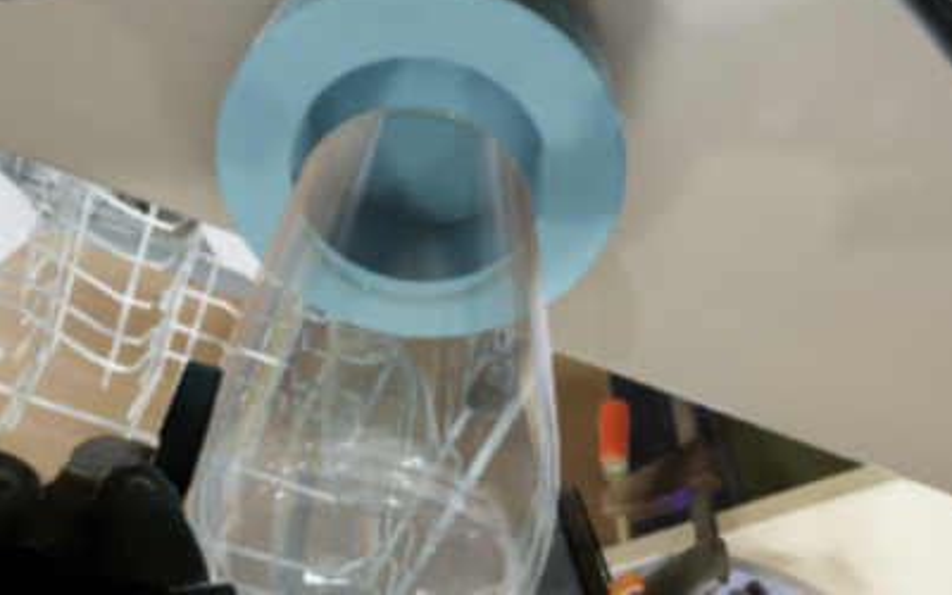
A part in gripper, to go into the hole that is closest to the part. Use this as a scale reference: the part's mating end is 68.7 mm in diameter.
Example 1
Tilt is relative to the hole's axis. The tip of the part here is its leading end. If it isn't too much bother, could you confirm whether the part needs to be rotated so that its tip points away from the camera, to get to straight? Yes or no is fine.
Yes
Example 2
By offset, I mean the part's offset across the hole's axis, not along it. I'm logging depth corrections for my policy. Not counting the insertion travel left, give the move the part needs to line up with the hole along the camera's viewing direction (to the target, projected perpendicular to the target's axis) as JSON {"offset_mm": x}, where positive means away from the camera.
{"offset_mm": -8.2}
